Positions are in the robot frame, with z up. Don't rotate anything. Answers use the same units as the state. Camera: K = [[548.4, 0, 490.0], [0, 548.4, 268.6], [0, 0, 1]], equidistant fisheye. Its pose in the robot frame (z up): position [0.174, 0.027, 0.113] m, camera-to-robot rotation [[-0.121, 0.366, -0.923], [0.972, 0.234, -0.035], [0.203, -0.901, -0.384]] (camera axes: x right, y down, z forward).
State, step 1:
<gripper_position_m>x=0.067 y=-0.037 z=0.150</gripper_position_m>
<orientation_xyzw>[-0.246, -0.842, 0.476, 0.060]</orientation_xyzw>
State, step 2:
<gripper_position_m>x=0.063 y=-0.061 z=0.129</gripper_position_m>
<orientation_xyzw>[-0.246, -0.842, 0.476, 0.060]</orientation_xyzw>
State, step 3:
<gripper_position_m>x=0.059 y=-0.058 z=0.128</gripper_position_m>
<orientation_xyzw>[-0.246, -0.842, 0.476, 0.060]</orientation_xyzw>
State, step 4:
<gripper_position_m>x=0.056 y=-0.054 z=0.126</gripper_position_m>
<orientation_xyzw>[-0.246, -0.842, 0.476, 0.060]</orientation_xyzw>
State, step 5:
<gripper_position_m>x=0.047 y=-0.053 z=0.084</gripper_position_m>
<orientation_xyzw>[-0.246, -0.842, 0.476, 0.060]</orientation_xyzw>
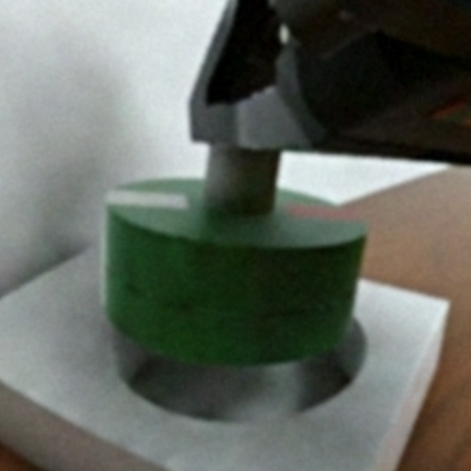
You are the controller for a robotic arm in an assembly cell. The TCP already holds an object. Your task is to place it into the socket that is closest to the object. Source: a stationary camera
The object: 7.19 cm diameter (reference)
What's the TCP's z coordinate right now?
0.084 m
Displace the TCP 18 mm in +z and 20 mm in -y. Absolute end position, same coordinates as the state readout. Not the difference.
x=0.047 y=-0.073 z=0.102
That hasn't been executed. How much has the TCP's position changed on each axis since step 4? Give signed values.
x=-0.009 y=0.001 z=-0.042
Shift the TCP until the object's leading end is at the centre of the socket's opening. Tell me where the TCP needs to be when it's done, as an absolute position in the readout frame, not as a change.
x=0.048 y=-0.049 z=0.076
